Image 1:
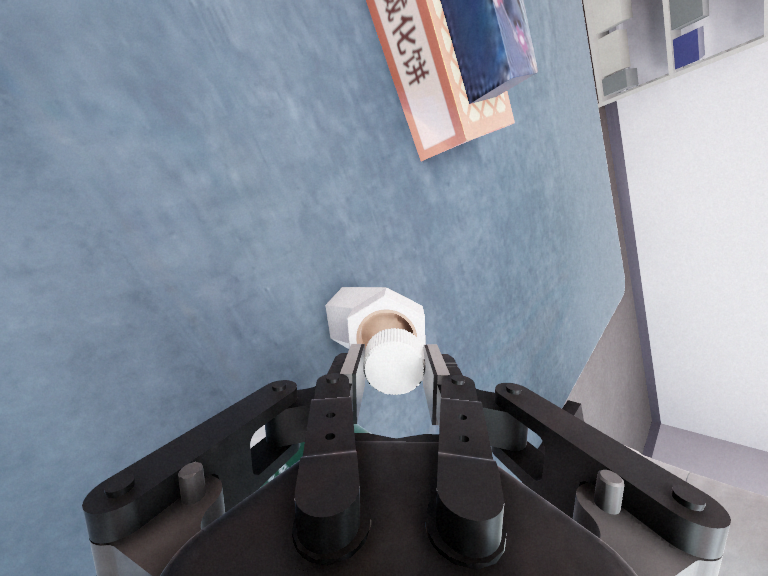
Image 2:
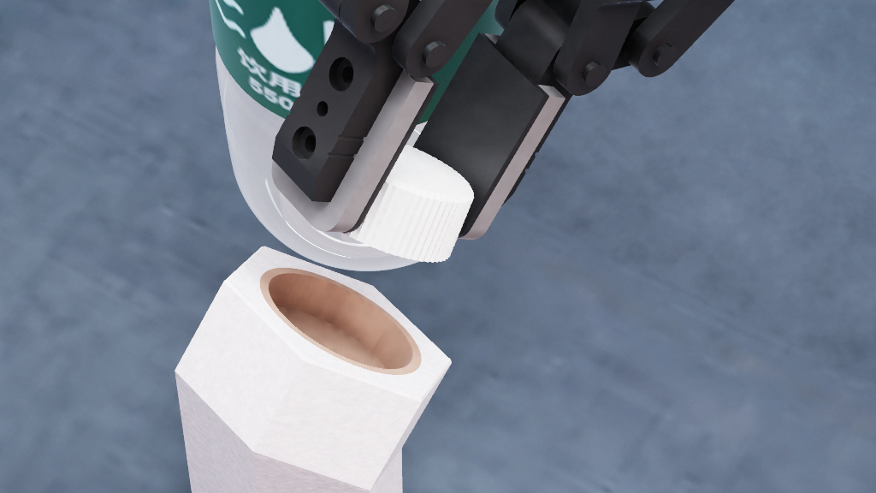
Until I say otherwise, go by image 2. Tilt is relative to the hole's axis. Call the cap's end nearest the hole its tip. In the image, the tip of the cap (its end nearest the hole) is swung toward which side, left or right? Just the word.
right
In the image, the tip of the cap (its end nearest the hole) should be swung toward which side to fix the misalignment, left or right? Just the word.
left
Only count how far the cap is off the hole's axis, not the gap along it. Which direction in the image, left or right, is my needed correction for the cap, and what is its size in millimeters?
Right, 2.9 mm
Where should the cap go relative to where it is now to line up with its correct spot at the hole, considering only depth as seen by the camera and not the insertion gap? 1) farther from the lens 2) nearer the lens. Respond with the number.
1
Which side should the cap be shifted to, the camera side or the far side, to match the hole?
The far side, 4.6 mm.
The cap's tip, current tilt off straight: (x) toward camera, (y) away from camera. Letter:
x
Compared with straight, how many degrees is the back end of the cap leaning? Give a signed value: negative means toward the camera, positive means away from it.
+4°
